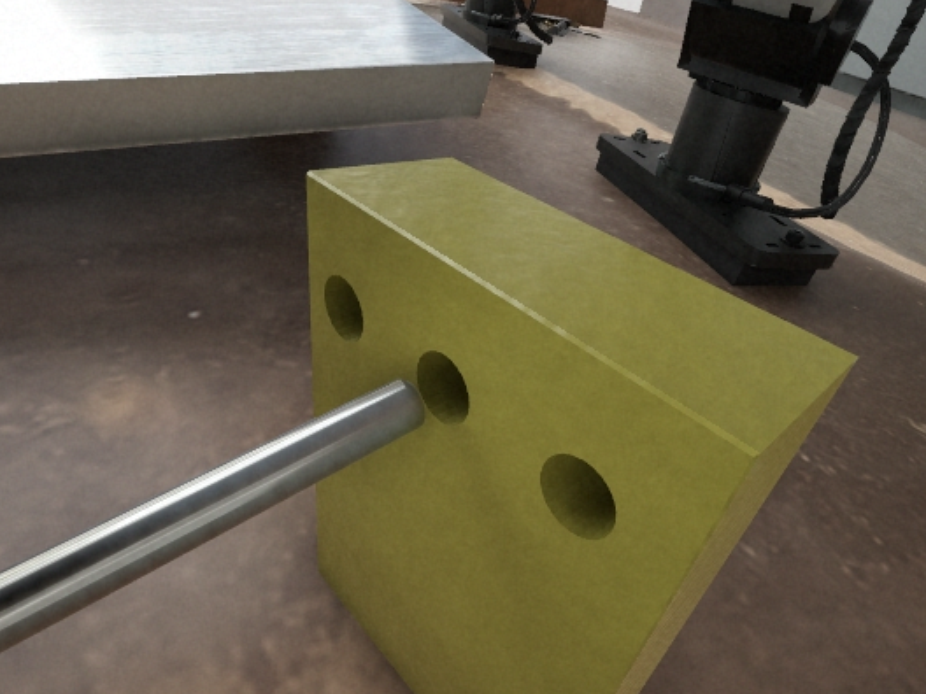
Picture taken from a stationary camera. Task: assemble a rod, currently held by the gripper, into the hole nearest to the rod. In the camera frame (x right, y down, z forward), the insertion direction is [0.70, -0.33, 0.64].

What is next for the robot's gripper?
Swing the rod's back end 4 degrees up in the image and 13 degrees towards the camera, pivoting on its leading end. Then slide it straight in.
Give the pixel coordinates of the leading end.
(416,399)
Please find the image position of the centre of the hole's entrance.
(441,389)
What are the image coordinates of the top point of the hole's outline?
(425,352)
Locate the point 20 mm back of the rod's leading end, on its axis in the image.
(276,470)
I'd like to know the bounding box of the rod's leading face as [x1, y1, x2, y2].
[401, 374, 430, 423]
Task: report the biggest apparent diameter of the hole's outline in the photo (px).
80 px
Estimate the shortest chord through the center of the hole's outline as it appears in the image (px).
45 px
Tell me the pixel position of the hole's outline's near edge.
(463,379)
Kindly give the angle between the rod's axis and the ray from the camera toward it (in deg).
72 degrees
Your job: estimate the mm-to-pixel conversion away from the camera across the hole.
3.9
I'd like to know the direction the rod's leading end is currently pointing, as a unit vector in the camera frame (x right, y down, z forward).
[0.79, -0.43, 0.45]
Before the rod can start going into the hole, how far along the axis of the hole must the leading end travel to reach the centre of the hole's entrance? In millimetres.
4.8 mm
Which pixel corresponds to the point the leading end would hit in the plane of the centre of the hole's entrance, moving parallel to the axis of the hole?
(442,387)
